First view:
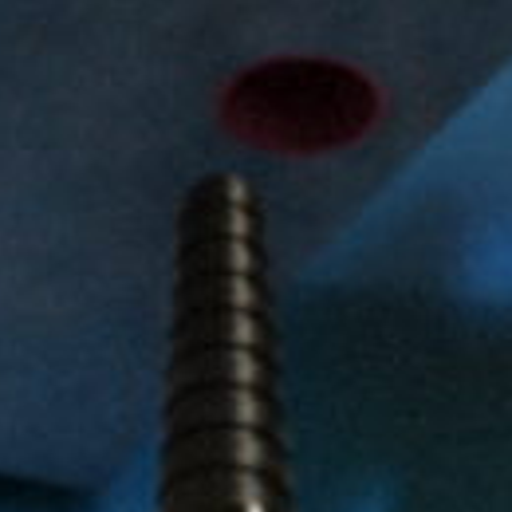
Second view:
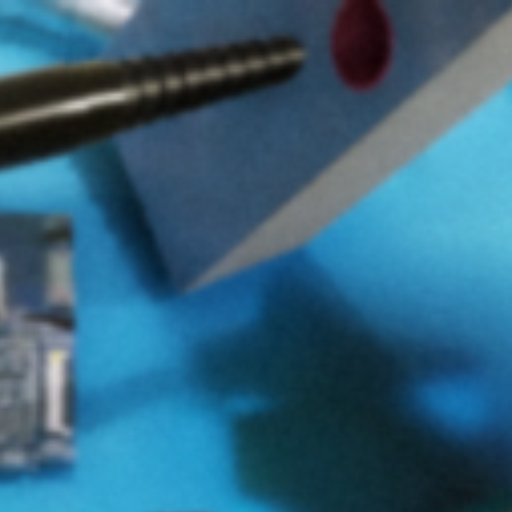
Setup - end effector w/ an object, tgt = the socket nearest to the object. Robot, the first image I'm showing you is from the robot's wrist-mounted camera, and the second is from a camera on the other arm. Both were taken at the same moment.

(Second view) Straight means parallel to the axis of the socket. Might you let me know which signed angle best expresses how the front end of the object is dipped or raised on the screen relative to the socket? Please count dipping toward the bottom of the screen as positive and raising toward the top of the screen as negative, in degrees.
+6°

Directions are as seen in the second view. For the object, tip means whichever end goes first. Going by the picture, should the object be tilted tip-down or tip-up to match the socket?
tip-up

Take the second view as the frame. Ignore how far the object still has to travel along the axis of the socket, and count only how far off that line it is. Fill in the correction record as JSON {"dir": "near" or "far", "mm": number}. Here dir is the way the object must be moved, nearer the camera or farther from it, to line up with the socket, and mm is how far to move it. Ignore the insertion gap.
{"dir": "near", "mm": 7}

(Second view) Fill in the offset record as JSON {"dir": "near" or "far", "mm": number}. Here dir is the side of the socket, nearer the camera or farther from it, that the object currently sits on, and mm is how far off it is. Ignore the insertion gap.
{"dir": "far", "mm": 7}

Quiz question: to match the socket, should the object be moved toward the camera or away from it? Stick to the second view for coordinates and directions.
Toward it

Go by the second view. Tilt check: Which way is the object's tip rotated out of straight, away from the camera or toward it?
The tip is rotated 6° away from the camera.
